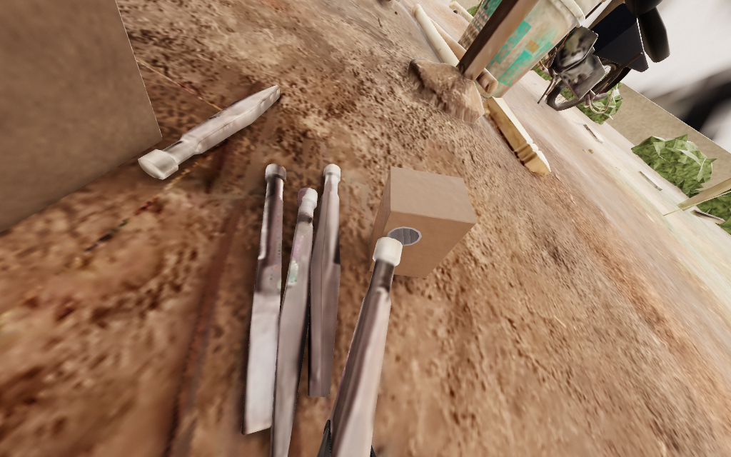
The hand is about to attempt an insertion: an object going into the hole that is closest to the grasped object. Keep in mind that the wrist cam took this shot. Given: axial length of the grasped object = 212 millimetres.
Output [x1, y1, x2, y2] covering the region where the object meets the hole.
[310, 190, 450, 330]
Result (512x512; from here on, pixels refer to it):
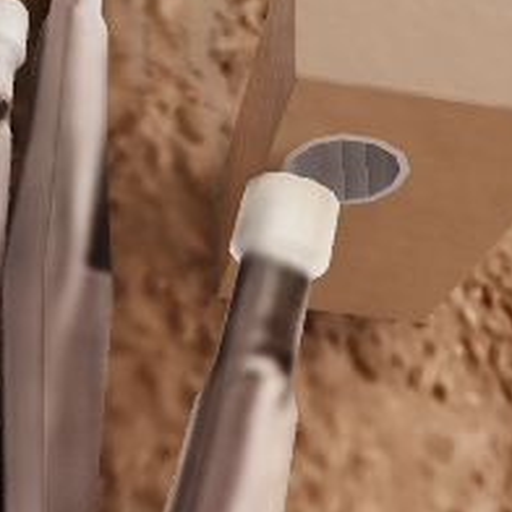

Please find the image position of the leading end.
(292, 191)

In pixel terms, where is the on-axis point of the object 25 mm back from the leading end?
(269, 298)

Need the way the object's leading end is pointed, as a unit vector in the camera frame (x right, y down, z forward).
[0.25, -0.82, 0.52]

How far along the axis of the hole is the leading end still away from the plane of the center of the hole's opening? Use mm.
2.1 mm

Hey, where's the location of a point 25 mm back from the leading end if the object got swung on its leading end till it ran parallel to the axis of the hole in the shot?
(292, 298)

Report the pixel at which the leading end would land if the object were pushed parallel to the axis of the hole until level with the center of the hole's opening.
(292, 183)

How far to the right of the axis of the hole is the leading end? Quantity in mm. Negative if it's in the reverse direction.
-10.9

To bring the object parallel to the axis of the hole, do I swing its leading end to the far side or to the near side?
far side

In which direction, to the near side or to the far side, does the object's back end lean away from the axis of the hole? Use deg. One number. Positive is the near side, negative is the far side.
-3

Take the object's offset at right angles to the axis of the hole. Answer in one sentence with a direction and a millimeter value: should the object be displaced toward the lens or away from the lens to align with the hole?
It should be displaced 4.2 mm toward the lens.
